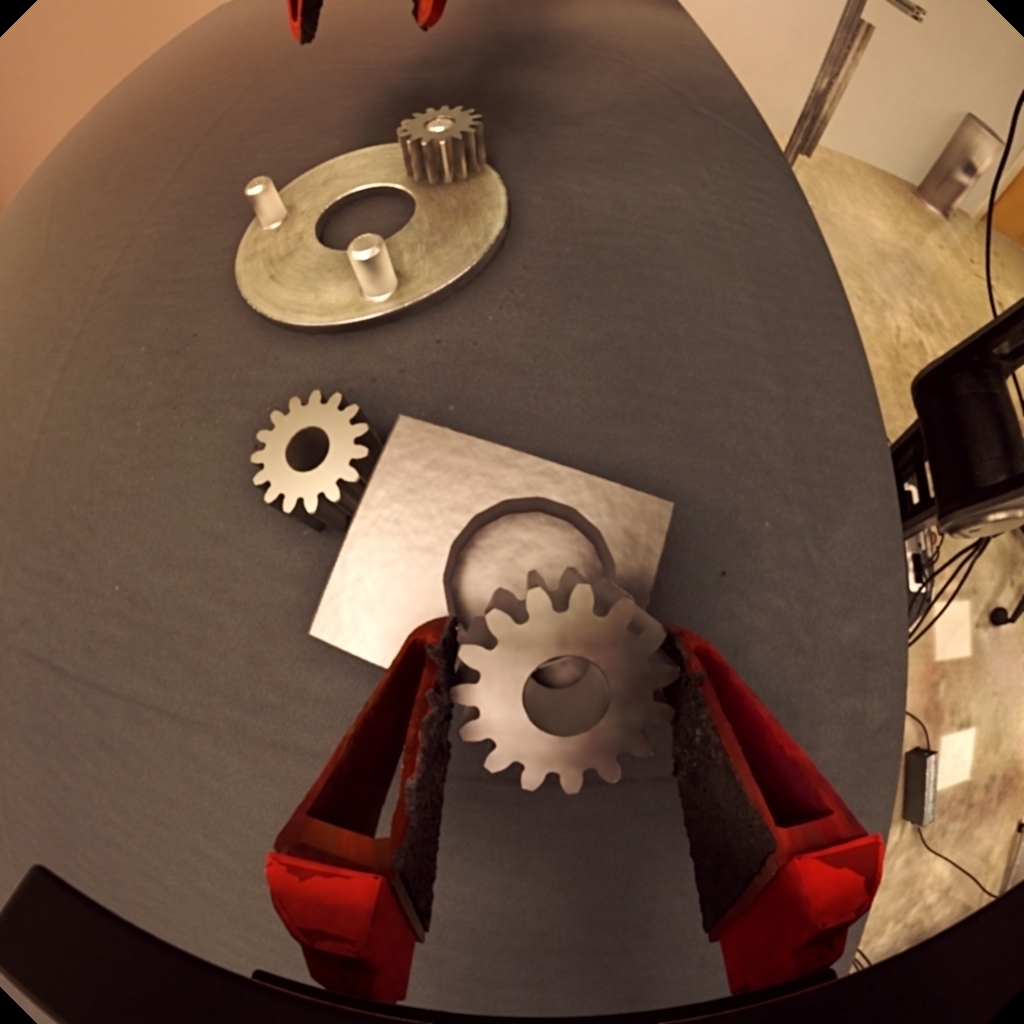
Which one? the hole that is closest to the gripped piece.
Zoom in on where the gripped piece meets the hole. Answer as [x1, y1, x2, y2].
[320, 400, 830, 910]
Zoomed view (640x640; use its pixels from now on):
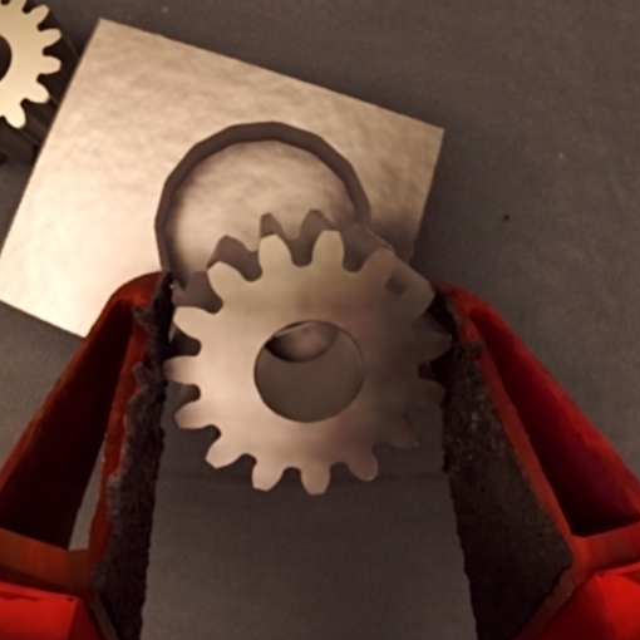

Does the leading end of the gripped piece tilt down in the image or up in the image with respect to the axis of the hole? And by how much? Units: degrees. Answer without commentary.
14.5° up

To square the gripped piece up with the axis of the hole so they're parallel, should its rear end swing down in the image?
no

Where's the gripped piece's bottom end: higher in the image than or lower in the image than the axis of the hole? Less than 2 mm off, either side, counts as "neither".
lower

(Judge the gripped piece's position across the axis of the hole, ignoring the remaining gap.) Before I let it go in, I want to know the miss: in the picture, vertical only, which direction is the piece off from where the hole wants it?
Down

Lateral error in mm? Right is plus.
6.2 mm

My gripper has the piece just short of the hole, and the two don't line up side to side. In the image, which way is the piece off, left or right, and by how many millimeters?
Right, 6.2 mm
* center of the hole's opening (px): [263, 226]
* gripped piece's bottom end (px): [298, 323]
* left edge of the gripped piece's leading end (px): [182, 322]
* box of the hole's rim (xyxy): [155, 121, 371, 336]
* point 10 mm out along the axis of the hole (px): [264, 219]
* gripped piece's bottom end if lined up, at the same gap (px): [264, 221]
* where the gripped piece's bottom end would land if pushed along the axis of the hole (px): [296, 322]
